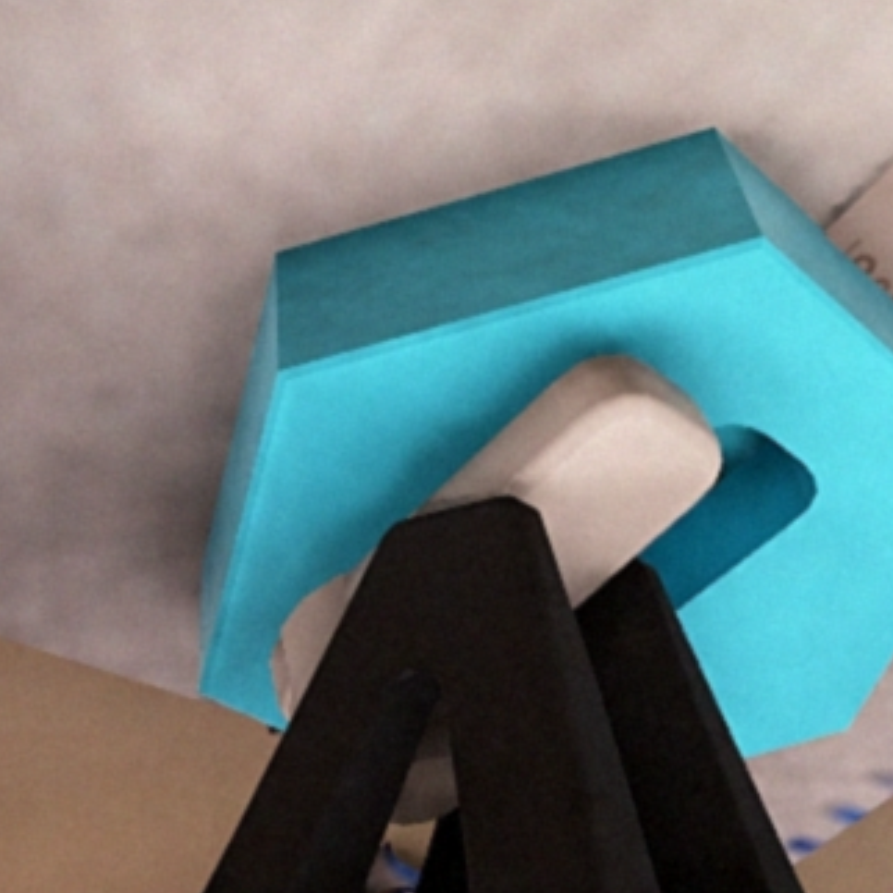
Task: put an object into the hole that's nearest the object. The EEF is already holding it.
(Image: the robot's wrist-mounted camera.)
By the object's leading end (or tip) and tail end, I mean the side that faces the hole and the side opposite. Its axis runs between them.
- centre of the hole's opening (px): (608, 582)
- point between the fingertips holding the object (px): (525, 539)
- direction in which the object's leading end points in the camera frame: [-0.31, -0.60, 0.74]
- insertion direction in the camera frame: [-0.18, -0.62, 0.77]
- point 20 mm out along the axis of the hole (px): (647, 744)
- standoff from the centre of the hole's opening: 5.8 mm
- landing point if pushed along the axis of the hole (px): (471, 487)
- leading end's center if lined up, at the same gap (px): (619, 626)
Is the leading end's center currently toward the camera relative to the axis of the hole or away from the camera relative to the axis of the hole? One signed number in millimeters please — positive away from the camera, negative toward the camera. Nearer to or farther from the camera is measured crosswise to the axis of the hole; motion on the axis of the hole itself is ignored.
-17.4
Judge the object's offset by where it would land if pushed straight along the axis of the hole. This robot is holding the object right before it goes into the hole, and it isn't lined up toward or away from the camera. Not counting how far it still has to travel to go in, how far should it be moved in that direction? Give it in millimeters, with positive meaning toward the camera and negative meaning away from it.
-17.4 mm
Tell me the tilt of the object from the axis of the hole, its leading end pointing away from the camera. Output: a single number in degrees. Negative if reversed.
-1
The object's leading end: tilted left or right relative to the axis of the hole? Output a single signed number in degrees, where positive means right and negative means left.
-8
